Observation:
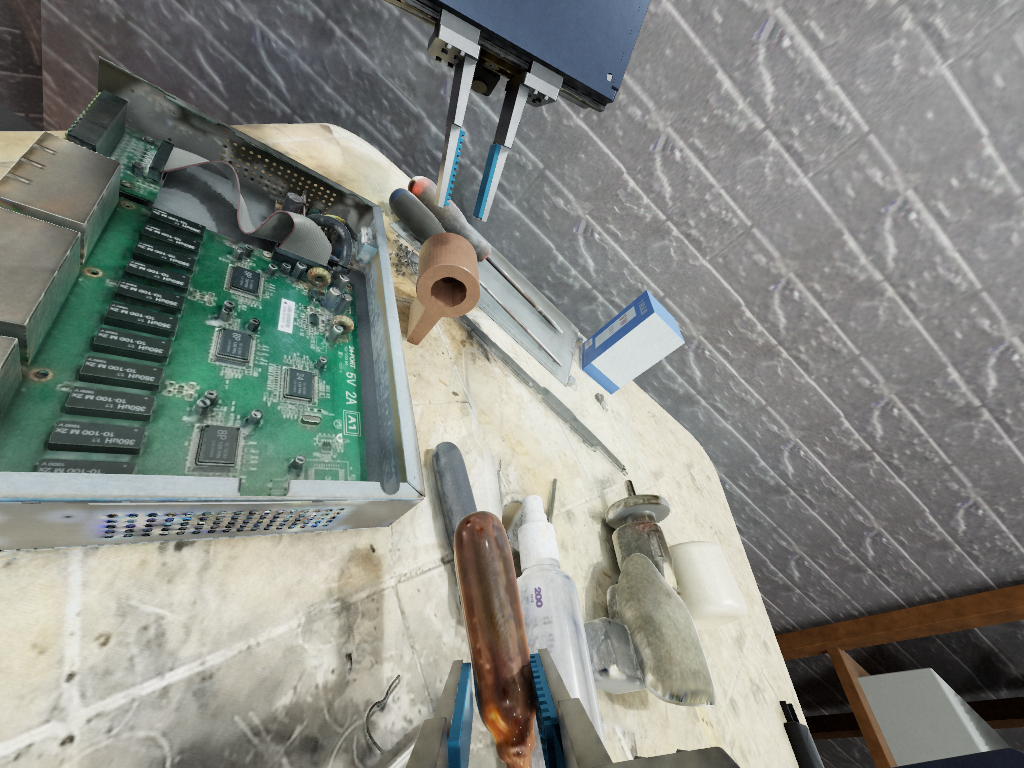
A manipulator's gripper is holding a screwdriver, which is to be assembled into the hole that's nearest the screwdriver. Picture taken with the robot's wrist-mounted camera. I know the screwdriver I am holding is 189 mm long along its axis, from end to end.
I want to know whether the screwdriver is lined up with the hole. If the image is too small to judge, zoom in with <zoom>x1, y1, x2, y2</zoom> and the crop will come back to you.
<zoom>120, 150, 730, 760</zoom>
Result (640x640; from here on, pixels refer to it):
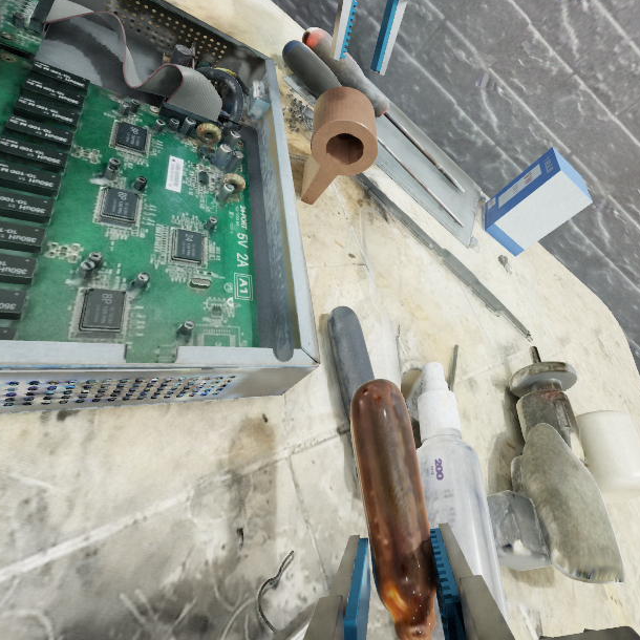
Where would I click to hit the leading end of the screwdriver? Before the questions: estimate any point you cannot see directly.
(373, 382)
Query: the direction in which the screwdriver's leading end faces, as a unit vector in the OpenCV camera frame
[-0.23, -0.77, 0.60]
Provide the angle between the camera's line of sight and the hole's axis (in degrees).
34.5 deg
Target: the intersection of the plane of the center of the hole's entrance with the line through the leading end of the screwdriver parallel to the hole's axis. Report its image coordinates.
(360, 145)
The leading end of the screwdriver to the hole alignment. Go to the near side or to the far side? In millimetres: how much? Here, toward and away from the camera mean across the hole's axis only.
far side, 3.9 mm
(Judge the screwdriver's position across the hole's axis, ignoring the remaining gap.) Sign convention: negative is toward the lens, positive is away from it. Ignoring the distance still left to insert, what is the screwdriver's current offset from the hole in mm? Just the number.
-3.9
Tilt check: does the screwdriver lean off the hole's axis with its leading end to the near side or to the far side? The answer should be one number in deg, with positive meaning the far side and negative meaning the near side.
-2.8
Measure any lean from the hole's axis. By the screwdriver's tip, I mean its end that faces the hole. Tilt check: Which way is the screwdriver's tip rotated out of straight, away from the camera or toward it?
The tip is rotated 2.8° toward the camera.
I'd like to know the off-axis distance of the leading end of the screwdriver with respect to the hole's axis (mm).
12.3 mm
